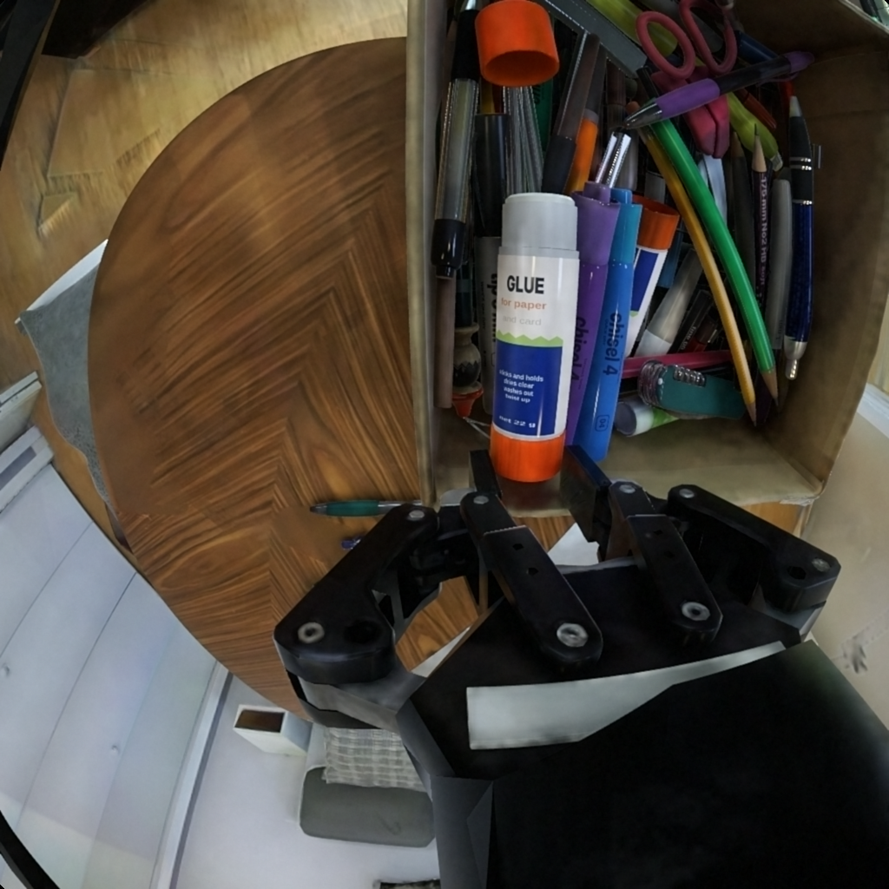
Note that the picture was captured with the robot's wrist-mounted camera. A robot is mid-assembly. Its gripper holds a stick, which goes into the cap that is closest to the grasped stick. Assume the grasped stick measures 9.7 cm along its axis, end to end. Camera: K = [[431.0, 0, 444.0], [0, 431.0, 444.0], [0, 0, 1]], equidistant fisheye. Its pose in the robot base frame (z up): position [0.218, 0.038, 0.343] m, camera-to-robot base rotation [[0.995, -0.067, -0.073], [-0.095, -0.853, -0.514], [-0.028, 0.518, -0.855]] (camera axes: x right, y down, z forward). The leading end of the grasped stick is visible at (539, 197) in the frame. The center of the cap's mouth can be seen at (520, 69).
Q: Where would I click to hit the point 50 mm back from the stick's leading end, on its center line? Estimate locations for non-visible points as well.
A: (537, 345)
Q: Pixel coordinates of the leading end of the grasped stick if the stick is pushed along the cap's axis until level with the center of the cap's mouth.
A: (520, 69)
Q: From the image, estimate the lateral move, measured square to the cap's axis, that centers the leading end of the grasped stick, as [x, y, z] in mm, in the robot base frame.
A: [-0.1, 0.0, -0.2]
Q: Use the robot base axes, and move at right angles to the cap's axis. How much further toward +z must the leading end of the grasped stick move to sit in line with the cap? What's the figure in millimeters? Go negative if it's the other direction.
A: -0.2
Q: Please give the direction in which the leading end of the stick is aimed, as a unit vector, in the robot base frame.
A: [0.08, 0.99, -0.13]
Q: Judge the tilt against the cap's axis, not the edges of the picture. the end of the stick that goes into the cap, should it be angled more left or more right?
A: left
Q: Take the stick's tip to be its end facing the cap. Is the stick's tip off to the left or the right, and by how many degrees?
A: The right, 6°
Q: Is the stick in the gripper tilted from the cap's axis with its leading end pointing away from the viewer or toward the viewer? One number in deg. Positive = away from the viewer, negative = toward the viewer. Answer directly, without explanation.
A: -7
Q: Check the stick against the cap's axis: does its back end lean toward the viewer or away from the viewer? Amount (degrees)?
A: Away, 7 degrees
